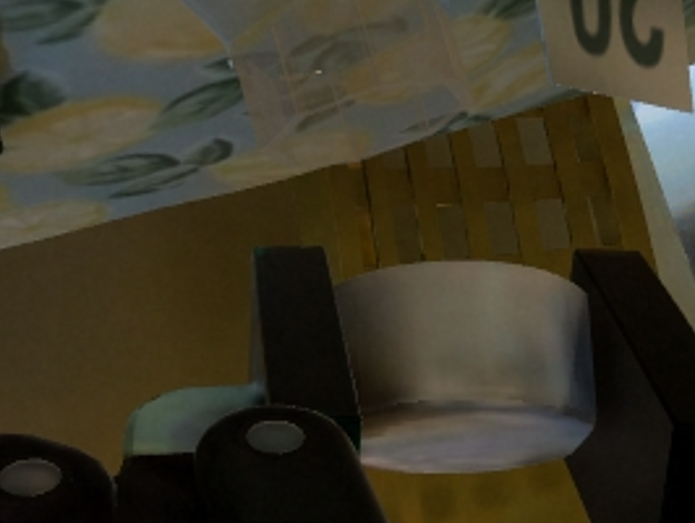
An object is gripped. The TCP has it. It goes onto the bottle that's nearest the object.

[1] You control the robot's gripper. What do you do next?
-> Tilt the object's back end 13° right and 8° away from the camera, pivoting on its leading end. Move the object 3 mm left. Then slide it straight on.
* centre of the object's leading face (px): (447, 305)
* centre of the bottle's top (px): (367, 125)
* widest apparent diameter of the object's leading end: 285 px
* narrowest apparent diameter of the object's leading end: 93 px
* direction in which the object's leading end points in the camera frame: [0.01, -0.93, 0.38]
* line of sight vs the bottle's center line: 72°
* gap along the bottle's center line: 20 mm
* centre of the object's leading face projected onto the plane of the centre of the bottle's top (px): (390, 119)
